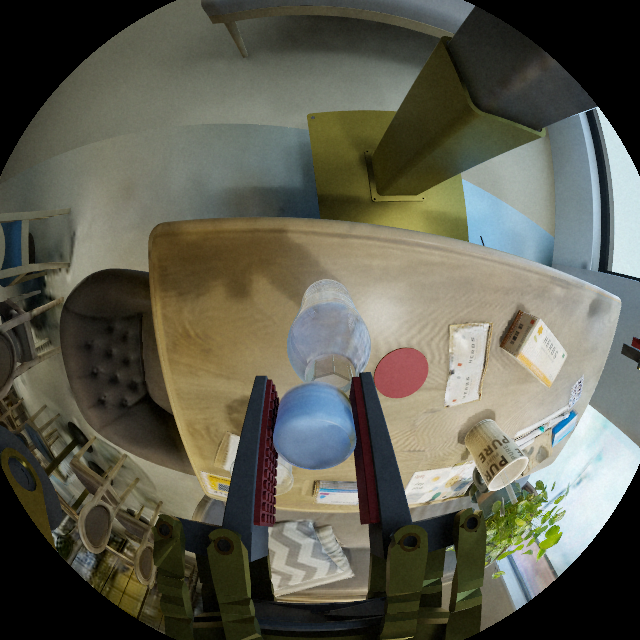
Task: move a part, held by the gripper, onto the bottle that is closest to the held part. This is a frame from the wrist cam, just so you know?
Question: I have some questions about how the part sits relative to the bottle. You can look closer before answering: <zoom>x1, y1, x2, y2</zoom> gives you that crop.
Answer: <zoom>260, 340, 390, 470</zoom>
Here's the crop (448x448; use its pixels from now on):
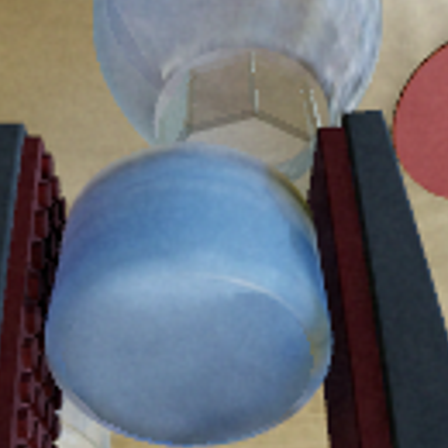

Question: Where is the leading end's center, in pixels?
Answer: (190, 243)

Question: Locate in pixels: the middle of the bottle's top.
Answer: (243, 189)

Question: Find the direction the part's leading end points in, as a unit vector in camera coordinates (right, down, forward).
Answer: [0.00, -0.28, 0.96]

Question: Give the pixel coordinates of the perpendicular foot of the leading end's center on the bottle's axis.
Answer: (246, 251)

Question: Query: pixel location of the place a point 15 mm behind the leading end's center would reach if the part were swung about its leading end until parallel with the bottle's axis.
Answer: (186, 322)

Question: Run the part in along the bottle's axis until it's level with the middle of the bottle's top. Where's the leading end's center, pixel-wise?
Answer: (193, 181)

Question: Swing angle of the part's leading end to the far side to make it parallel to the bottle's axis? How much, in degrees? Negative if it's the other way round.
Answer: 0

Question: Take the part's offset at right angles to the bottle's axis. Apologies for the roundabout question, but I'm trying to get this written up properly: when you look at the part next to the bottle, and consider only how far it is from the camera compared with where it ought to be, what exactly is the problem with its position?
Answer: It's too close to the camera

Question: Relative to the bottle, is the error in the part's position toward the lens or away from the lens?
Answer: Toward the lens

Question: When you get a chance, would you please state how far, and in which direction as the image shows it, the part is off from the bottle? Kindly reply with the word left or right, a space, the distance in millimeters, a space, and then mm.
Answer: left 7.2 mm

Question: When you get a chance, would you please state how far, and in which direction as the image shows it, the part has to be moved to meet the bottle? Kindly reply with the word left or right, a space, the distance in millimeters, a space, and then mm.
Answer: right 7.2 mm
